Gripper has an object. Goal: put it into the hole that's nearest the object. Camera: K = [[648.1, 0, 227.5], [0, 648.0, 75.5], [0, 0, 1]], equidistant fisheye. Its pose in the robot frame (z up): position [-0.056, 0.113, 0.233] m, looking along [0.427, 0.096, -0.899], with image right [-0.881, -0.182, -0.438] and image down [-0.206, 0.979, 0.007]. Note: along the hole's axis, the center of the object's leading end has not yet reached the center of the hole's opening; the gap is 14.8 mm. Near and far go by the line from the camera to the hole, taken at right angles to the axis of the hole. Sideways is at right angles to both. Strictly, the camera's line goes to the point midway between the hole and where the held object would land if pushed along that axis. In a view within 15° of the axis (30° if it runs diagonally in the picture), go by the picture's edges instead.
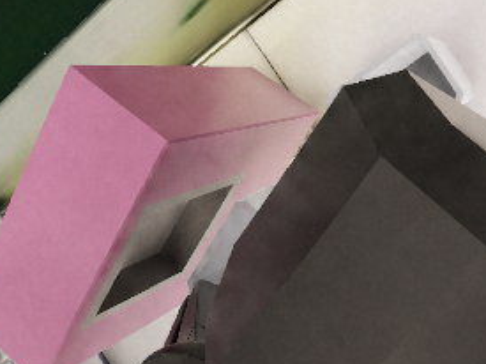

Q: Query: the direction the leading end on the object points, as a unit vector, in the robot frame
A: [0.92, -0.39, -0.06]
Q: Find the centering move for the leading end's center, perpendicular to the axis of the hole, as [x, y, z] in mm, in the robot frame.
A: [6.2, 17.5, 13.7]
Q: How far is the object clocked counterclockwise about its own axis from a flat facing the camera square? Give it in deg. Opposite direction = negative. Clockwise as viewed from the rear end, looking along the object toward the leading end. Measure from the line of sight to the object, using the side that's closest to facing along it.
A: 35
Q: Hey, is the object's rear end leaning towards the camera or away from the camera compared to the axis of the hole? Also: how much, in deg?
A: Towards, 2 deg
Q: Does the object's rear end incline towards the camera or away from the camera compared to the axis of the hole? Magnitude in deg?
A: Towards, 2 deg
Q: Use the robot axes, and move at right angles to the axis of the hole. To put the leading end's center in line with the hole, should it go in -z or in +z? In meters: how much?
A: +z, 0.0137 m
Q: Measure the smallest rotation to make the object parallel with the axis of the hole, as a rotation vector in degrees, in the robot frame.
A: [-1, -3, 4]
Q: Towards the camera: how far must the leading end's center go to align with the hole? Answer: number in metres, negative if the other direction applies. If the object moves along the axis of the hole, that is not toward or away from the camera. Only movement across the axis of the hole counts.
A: 0.0038
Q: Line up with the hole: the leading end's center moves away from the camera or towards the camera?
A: Towards
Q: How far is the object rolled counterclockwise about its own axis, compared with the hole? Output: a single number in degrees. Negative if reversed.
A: 10
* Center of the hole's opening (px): (168, 246)
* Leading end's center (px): (257, 218)
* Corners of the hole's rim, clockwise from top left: (150, 213), (234, 183), (182, 271), (95, 316)
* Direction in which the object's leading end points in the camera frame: [-0.71, -0.58, 0.41]
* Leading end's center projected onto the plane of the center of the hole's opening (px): (219, 189)
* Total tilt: 5 deg
